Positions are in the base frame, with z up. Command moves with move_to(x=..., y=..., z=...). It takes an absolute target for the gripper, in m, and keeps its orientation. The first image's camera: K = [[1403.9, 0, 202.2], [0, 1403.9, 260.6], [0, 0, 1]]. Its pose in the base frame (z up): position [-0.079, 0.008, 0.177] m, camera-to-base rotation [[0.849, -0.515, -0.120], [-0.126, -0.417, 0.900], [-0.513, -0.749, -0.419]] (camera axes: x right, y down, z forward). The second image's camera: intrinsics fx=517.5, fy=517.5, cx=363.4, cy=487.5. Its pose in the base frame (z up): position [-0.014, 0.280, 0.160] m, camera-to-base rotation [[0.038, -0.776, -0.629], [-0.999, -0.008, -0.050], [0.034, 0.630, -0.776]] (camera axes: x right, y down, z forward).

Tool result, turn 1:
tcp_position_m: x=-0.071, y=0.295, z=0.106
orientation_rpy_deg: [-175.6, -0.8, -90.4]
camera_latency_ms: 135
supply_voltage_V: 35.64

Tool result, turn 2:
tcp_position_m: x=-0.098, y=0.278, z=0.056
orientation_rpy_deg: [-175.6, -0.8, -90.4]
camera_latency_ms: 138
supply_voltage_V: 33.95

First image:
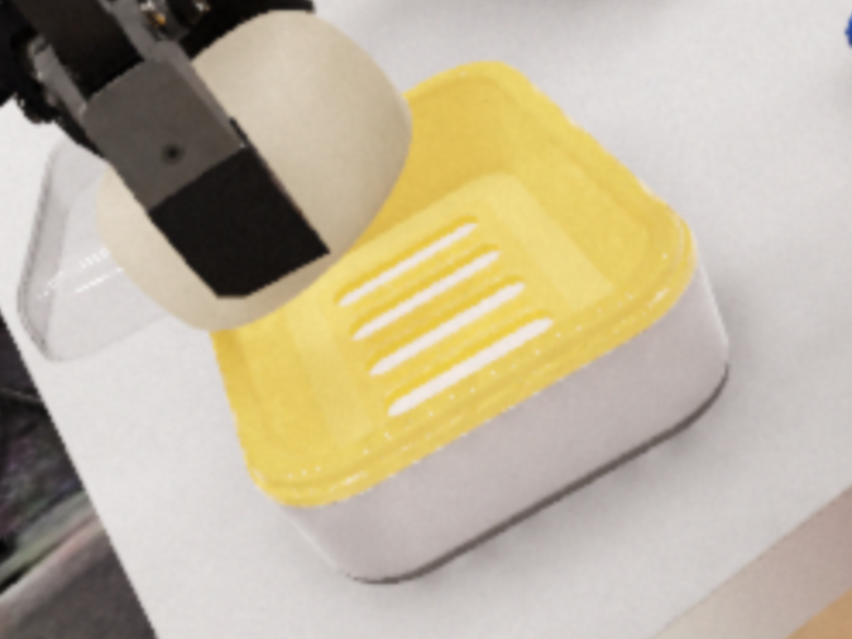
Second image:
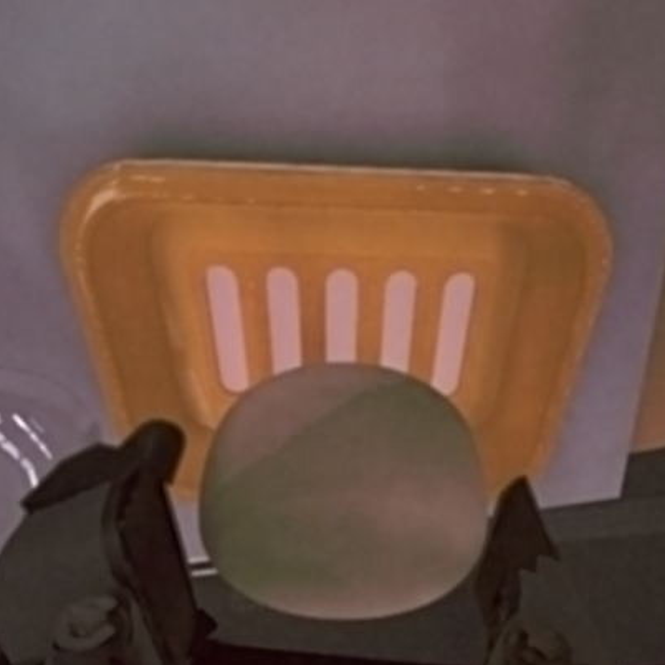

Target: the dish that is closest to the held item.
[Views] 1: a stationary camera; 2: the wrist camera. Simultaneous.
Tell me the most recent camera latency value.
138 ms
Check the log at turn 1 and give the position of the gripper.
x=-0.071, y=0.295, z=0.106
